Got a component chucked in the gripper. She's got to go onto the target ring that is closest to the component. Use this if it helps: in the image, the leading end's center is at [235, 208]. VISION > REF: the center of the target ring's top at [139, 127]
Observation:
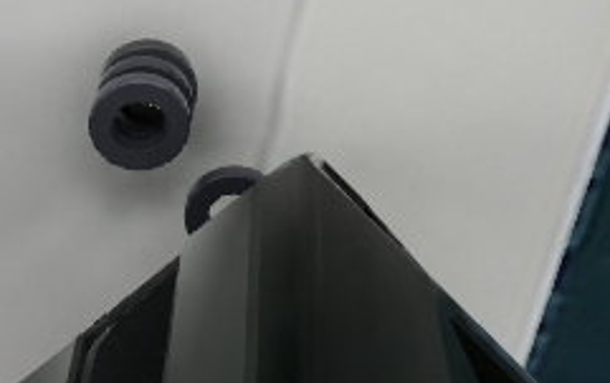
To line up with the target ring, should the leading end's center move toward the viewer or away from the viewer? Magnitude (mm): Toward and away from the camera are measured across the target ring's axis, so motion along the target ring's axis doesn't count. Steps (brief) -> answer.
Leading end at [235, 208], target ring at [139, 127]
Gap along the axis ≈ 2.1 mm
Pushed straight on, it lands at [233, 197]
Its miss has a component of 78.8 px away from the viewer
Scale that way ≈ 9.33 px/mm
Offset = 78.8 / 9.33 = 8.4 mm
So: toward, 8.4 mm
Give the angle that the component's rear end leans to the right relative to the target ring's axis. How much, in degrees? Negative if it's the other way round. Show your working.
Leading end at [235, 208]
10 mm back along its center line: [233, 264]
If it were straight, that would be at [243, 265]
The difference has a component of 10.8 px to the left
At about 11.37 px/mm, that's 10.8 / 11.37 = 0.9 mm
Its rear end leans asin(0.9 / 10) = 5° that way, so its leading end points to the right
So: -5
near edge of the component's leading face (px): [231, 163]
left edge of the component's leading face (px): [185, 211]
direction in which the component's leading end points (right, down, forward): [0.00, -0.43, 0.90]
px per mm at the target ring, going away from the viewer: 9.7
